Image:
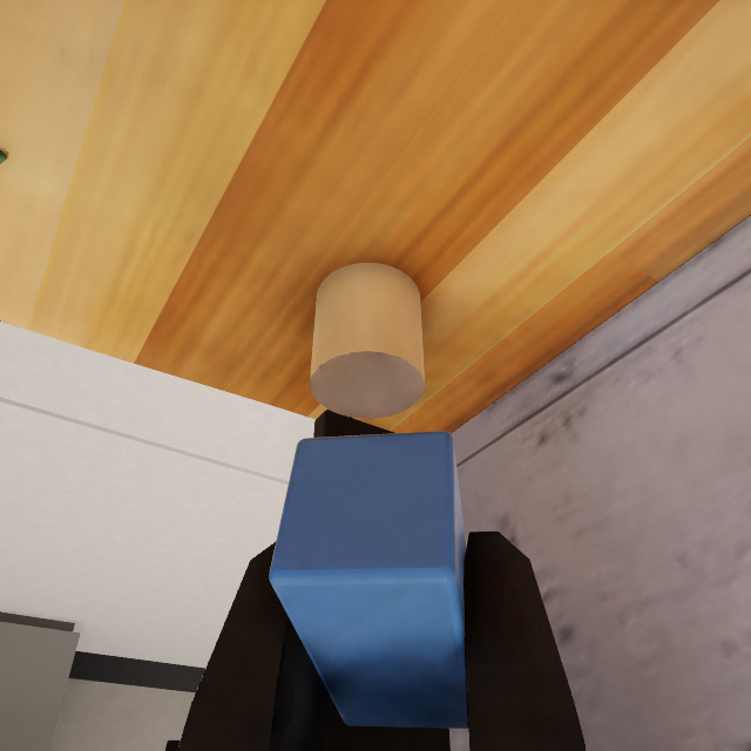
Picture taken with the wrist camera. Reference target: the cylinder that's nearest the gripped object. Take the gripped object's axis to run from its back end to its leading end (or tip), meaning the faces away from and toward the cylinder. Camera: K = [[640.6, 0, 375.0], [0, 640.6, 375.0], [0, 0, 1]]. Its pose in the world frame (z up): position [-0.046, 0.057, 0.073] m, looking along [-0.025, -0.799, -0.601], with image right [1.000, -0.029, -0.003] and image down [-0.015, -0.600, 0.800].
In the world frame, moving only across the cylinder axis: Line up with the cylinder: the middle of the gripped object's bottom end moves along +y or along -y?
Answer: -y
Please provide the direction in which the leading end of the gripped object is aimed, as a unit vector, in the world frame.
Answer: [0.07, -0.20, -0.98]
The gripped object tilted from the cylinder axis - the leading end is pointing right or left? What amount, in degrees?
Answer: right, 4°
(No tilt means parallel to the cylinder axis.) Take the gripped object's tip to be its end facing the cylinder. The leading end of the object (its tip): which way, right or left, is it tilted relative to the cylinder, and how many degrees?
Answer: Right, 4°
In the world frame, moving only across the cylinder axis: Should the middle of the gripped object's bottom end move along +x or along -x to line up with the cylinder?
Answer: -x
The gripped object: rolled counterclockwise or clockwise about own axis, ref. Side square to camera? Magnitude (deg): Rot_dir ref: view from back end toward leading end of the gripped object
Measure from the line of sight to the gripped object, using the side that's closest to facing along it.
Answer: counterclockwise, 10°
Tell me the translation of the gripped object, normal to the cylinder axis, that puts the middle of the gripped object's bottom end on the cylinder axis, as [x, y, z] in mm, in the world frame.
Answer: [-6.5, -1.5, 0.0]
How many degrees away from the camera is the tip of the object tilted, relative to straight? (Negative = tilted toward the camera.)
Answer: 11°
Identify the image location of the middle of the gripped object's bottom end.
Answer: (396, 528)
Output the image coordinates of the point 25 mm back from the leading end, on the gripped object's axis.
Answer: (388, 644)
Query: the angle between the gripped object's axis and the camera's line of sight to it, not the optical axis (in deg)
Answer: 55°
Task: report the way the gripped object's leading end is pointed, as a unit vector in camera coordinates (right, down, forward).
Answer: [0.08, -0.66, 0.74]
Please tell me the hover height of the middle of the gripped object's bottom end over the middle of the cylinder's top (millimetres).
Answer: 37.5 mm
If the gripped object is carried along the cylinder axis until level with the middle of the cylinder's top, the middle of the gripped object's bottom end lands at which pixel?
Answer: (393, 384)
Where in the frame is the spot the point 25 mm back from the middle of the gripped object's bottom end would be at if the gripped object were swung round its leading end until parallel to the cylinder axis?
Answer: (398, 654)
